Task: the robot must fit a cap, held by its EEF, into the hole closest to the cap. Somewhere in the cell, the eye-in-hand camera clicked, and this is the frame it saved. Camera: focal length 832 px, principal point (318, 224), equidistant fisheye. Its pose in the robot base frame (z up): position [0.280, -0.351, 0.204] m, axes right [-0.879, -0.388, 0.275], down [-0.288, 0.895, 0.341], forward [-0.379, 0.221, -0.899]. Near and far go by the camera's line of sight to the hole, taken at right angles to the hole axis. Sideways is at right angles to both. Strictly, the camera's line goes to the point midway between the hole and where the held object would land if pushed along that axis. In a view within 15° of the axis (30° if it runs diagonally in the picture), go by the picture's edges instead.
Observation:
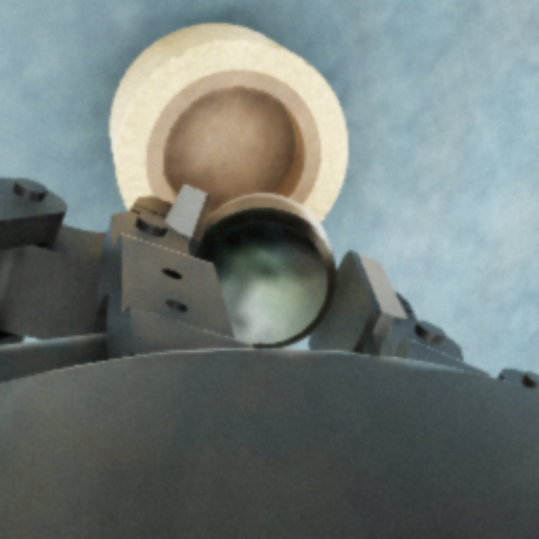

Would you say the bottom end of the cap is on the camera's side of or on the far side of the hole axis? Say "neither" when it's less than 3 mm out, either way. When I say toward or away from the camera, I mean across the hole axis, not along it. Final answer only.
far side
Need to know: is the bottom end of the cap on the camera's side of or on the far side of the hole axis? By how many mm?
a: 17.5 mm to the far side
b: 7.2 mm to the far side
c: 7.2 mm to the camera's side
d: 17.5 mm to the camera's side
a
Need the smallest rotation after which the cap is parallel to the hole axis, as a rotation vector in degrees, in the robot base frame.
[0, -13, 0]
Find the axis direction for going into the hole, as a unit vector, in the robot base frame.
[0.00, 0.00, -1.00]
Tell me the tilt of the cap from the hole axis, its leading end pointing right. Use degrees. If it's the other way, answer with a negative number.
8
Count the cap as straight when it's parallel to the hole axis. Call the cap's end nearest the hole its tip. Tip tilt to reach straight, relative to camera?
10° toward the camera.
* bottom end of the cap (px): (261, 262)
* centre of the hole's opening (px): (235, 158)
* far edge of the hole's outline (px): (269, 215)
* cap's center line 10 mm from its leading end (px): (262, 277)
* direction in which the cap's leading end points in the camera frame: [-0.08, -0.27, 0.96]
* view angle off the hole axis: 19°
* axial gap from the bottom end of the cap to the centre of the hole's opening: 15.4 mm
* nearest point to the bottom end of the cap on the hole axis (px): (249, 178)
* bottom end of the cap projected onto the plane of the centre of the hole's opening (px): (247, 236)
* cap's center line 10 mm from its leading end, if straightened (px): (272, 281)
